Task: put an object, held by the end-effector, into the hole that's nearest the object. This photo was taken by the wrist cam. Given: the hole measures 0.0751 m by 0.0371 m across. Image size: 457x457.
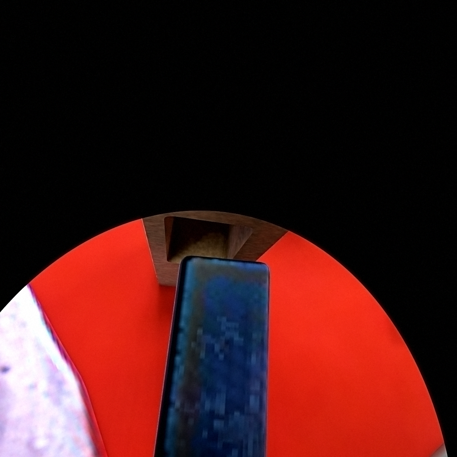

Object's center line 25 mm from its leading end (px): (215, 329)
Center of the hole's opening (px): (201, 248)
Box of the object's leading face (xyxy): [182, 252, 269, 288]
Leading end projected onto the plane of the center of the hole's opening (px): (222, 247)
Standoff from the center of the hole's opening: 14 mm

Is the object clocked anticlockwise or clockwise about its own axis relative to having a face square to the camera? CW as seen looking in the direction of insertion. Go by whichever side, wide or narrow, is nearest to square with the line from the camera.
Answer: Clockwise

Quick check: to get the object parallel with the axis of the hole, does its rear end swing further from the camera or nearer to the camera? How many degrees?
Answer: 1° nearer

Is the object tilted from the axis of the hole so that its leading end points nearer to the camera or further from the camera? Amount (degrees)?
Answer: 1° nearer

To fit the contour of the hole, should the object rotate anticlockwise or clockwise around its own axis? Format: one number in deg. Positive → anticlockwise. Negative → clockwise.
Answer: -5

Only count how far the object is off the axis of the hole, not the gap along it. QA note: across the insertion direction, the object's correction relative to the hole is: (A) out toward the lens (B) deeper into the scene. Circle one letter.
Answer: B

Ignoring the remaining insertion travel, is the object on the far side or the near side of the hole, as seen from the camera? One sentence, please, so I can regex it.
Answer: It is on the near side.

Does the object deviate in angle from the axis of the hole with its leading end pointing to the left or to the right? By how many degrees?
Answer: 0°

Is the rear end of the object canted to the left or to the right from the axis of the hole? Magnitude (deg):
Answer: 0°
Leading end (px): (220, 274)

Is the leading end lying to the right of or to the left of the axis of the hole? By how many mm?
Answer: 11 mm right

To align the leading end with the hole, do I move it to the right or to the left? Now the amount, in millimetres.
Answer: 11 mm left
